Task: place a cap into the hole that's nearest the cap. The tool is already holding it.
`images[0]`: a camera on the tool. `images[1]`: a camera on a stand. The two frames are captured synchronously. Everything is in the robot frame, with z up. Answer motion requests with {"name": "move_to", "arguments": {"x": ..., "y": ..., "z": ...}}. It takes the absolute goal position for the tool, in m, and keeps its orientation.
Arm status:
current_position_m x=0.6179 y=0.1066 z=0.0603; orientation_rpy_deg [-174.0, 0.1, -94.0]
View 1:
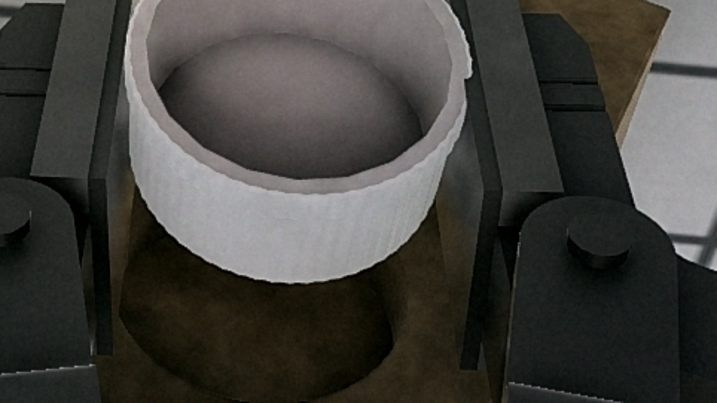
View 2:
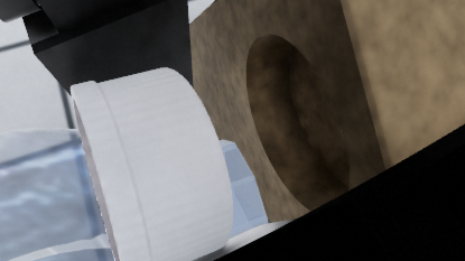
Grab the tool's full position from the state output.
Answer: x=0.6179 y=0.1066 z=0.0603
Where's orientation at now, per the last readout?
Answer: [-174.0, 0.1, -94.0]
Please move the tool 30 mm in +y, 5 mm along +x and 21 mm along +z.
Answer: {"name": "move_to", "arguments": {"x": 0.6229, "y": 0.1366, "z": 0.0813}}
